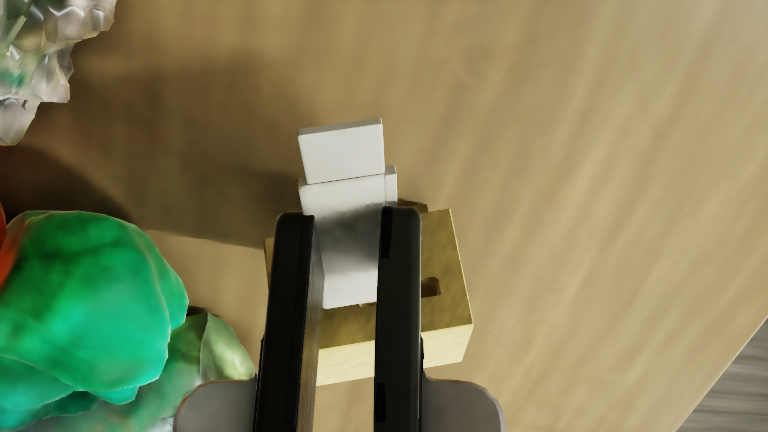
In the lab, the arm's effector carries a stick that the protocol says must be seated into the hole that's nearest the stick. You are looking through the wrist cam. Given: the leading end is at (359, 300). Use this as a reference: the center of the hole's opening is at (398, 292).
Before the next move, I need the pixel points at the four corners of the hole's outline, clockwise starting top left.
(356, 289), (437, 275), (441, 294), (359, 308)
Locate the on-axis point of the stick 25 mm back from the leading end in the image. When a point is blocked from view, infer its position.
(352, 237)
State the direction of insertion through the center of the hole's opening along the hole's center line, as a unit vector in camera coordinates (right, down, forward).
[0.04, 0.35, 0.94]
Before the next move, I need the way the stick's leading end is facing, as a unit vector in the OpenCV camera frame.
[0.02, 0.53, 0.85]
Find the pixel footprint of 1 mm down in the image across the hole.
4.6
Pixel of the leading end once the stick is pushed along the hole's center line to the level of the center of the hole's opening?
(361, 307)
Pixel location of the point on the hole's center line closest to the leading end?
(398, 284)
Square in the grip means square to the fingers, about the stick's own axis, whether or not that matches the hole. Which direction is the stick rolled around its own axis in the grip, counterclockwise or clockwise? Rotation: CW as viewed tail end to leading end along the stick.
counterclockwise
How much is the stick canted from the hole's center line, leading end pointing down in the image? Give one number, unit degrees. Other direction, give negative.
11
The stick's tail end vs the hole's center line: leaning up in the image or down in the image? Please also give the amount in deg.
11 degrees up
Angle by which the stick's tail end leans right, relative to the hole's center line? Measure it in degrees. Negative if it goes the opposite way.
1
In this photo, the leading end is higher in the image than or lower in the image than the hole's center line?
lower
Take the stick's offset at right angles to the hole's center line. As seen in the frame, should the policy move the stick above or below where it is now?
Above
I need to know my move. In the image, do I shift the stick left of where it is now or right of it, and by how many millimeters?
Right of it, 7.8 mm
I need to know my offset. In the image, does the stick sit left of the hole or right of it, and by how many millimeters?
Left of it, 7.8 mm
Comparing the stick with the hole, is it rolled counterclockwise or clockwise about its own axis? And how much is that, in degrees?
0 degrees
